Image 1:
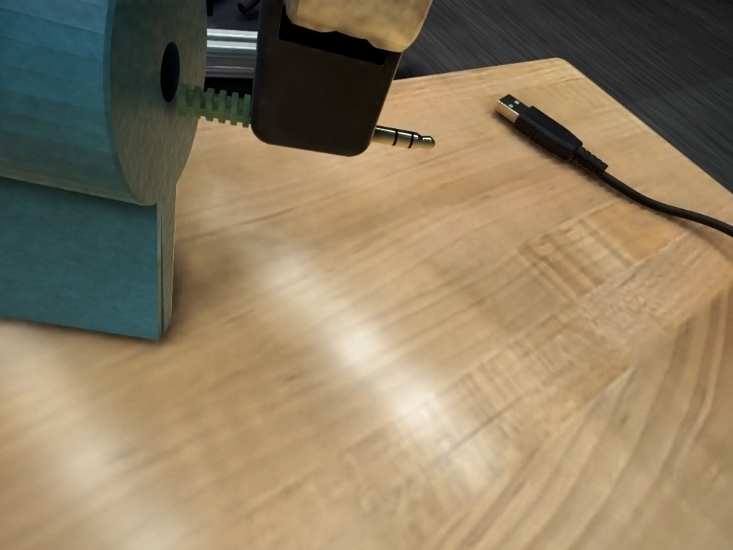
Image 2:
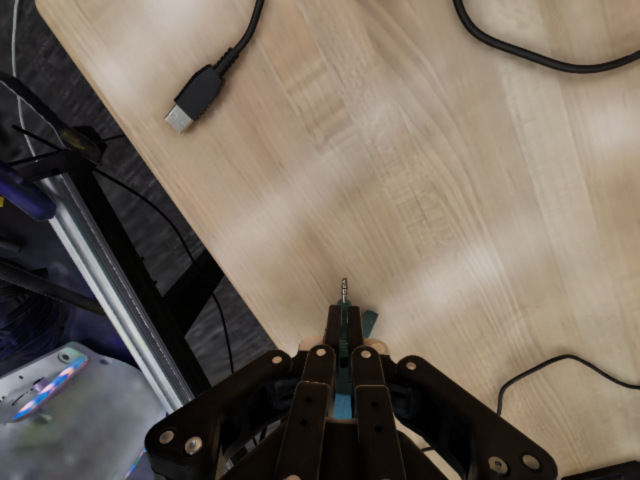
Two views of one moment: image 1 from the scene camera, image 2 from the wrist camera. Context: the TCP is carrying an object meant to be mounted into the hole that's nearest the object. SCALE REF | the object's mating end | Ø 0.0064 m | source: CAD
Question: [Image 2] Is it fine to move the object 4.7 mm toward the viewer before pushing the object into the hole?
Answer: Not yet. Swing the object's tail end 9° to the right, pivoting on its leading end. Then make that move, and slide it straight in.
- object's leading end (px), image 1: (179, 99)
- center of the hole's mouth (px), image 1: (170, 72)
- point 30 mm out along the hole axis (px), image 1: (338, 115)
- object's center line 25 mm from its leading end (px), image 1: (314, 123)
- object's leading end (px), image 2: (343, 354)
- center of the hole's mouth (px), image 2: (342, 361)
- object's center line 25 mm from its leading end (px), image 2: (344, 318)
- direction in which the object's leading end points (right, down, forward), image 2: [0.01, 0.93, 0.37]
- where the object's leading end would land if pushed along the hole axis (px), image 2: (343, 355)
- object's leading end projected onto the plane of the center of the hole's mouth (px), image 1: (172, 97)
